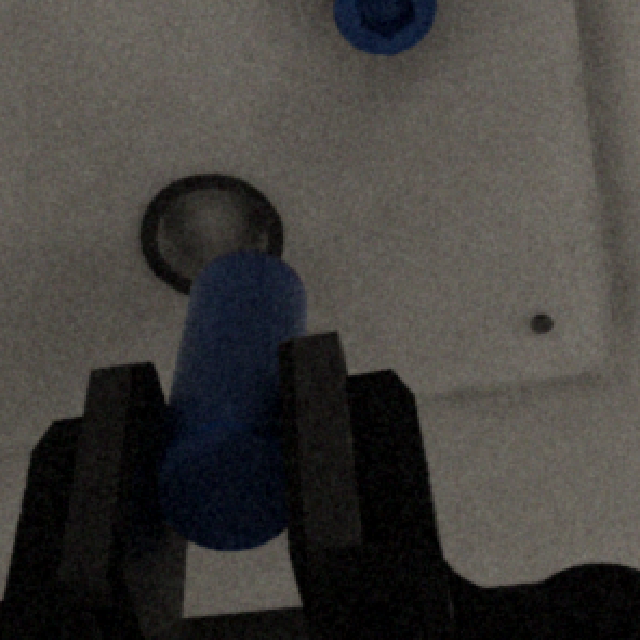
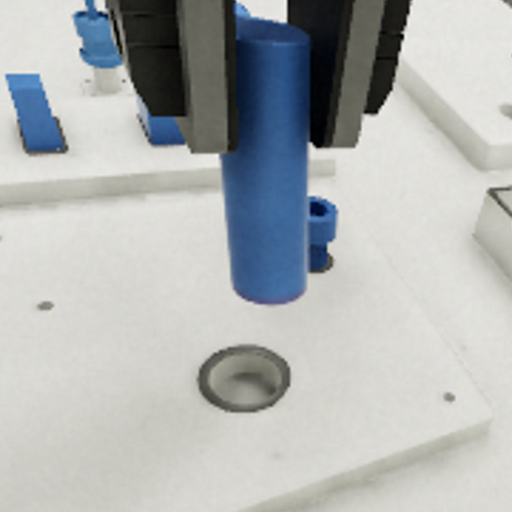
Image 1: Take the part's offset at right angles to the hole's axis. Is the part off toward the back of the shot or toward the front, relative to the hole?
Toward the front

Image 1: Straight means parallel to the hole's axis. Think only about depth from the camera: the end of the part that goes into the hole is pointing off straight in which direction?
Away from the camera

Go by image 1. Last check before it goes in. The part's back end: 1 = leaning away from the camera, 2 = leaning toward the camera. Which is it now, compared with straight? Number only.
2

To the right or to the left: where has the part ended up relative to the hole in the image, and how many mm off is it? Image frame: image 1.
To the right, 6.2 mm

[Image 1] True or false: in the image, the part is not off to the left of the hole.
True
